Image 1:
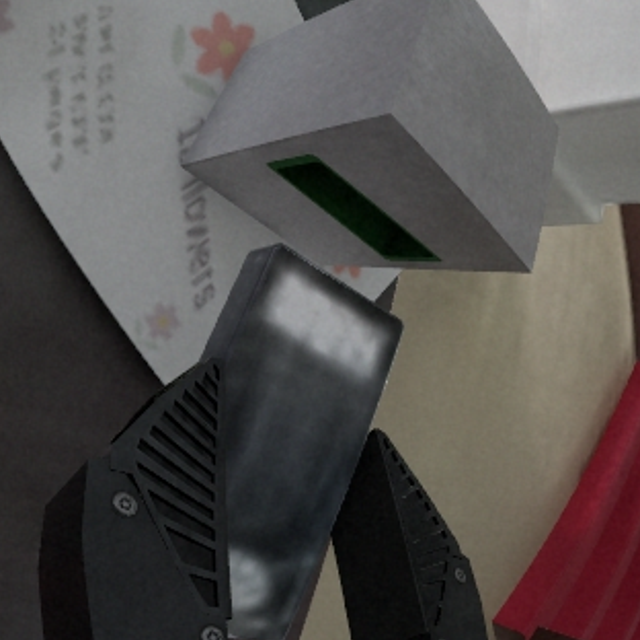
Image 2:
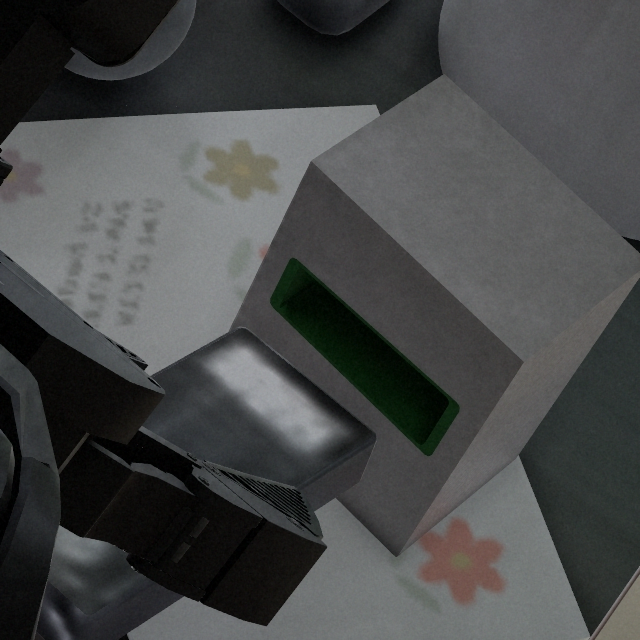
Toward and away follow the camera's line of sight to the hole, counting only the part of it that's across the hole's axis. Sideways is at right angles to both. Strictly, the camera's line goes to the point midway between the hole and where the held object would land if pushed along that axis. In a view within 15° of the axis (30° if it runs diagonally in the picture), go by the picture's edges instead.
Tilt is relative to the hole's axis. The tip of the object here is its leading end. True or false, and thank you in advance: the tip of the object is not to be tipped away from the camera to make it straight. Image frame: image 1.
True
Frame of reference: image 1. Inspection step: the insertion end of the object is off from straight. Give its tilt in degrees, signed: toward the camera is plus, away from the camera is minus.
-5.2°
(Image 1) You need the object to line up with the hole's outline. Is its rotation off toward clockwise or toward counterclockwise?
It's off toward counterclockwise.
